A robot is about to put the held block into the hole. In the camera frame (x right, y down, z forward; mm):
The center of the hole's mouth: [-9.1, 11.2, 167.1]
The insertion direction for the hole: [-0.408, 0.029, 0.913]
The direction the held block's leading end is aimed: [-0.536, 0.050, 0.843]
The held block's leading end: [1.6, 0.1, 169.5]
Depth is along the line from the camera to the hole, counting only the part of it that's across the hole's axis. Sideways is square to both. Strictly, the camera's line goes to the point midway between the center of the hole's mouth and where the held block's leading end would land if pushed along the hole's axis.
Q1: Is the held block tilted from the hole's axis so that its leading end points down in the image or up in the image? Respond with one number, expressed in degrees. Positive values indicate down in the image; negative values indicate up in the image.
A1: +1
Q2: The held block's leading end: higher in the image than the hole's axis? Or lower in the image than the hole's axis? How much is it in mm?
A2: higher, 11.2 mm
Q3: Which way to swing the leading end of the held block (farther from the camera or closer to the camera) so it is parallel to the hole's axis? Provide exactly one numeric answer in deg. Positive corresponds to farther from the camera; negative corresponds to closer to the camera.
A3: +8
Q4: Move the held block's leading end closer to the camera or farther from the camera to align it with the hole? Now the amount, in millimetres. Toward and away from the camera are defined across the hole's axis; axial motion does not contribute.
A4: closer, 10.5 mm
